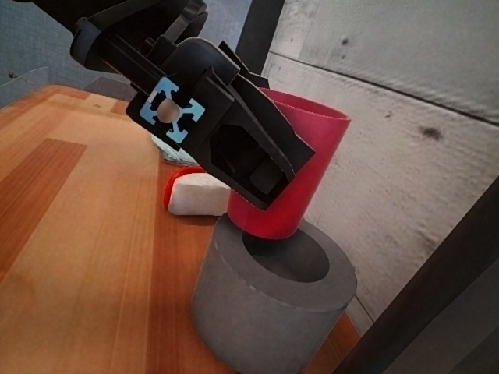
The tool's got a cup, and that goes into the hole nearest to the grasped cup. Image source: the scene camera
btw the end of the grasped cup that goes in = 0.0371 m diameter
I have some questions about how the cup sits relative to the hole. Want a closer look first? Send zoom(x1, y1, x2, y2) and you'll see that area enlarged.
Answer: zoom(110, 80, 370, 340)
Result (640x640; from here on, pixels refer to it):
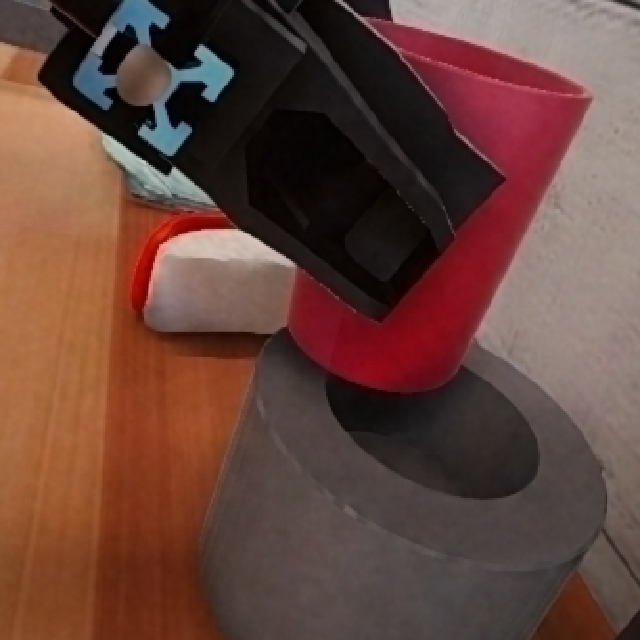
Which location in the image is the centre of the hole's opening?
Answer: (432, 411)
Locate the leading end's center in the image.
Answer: (372, 339)
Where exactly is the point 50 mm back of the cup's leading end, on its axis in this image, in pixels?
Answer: (457, 83)
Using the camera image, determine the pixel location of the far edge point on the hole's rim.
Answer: (449, 359)
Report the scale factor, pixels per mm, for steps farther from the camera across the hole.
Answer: 3.0
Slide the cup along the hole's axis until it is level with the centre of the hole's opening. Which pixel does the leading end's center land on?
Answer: (364, 358)
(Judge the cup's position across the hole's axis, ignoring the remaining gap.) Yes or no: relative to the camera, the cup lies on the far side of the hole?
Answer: Yes
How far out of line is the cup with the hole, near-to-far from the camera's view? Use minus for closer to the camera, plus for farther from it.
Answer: +6.7 mm
